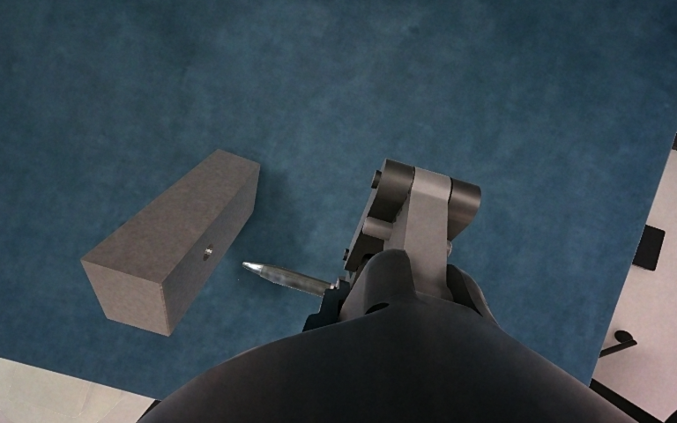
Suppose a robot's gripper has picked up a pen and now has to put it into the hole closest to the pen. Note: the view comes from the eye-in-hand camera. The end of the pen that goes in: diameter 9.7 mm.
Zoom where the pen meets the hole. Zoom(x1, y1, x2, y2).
zoom(180, 200, 310, 330)
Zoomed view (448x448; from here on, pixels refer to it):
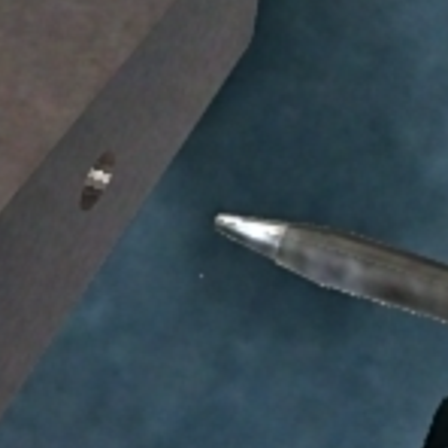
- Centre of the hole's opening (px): (97, 180)
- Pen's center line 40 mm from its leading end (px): (434, 289)
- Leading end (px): (217, 221)
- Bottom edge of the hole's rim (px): (83, 212)
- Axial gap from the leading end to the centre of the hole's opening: 18.8 mm
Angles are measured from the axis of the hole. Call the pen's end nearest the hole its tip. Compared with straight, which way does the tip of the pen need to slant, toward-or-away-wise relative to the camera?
Toward the camera
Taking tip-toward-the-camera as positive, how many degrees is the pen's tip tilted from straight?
-7 degrees
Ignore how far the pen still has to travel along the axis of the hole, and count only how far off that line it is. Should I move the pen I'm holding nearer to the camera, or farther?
I should move it nearer.
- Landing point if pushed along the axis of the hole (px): (112, 187)
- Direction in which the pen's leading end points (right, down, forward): [-0.96, -0.29, 0.03]
